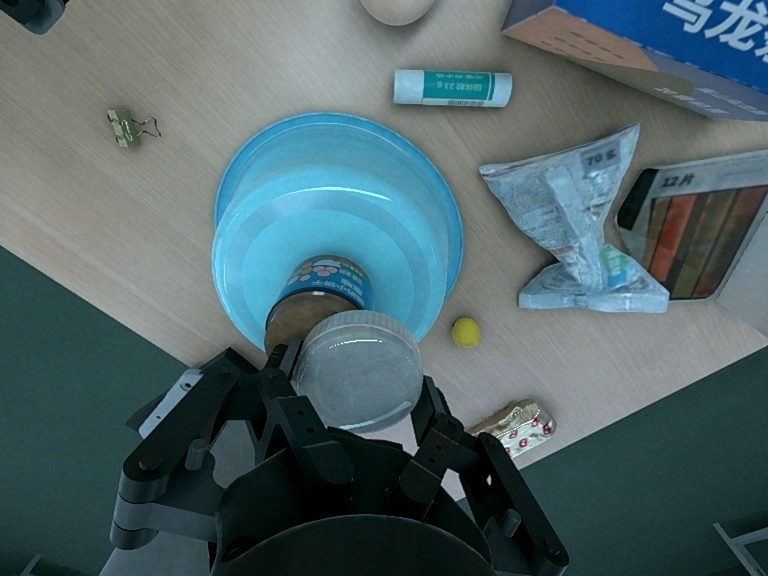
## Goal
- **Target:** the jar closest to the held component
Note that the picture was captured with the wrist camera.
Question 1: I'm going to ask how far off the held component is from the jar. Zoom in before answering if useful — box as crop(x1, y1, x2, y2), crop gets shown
crop(210, 200, 580, 570)
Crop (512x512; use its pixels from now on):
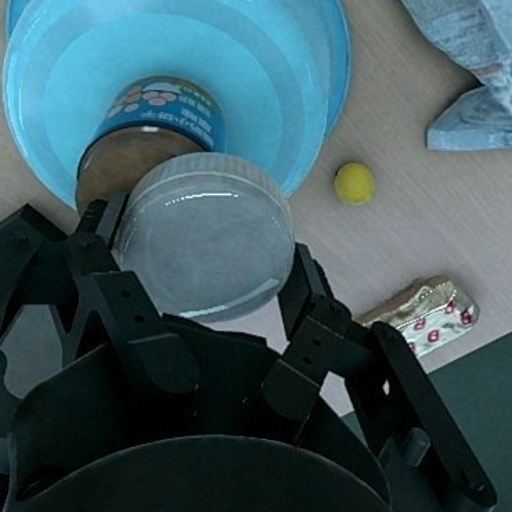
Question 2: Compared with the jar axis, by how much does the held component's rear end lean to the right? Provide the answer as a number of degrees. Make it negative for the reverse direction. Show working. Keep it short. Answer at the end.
Leading end at [208, 223]
20 mm back along its center line: [206, 255]
If it were straight, that would be at [205, 259]
The difference has a component of 0.2 px to the right
At about 2.57 px/mm, that's 0.2 / 2.57 = 0.1 mm
Its rear end leans asin(0.1 / 20) = 0° that way
Answer: 0
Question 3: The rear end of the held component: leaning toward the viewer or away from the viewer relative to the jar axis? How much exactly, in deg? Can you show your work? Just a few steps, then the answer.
Leading end at [208, 223]
20 mm back along its center line: [206, 255]
If it were straight, that would be at [205, 259]
The difference has a component of 3.5 px toward the viewer
At about 1.87 px/mm, that's 3.5 / 1.87 = 1.9 mm
Its rear end leans asin(1.9 / 20) = 5° that way, so its leading end points away from the viewer
Answer: Toward, 5 degrees
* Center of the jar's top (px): [145, 206]
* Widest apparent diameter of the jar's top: 142 px
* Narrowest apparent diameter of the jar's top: 108 px
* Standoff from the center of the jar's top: 8.9 mm
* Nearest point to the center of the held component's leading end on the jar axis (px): [142, 220]
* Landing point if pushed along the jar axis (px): [210, 210]
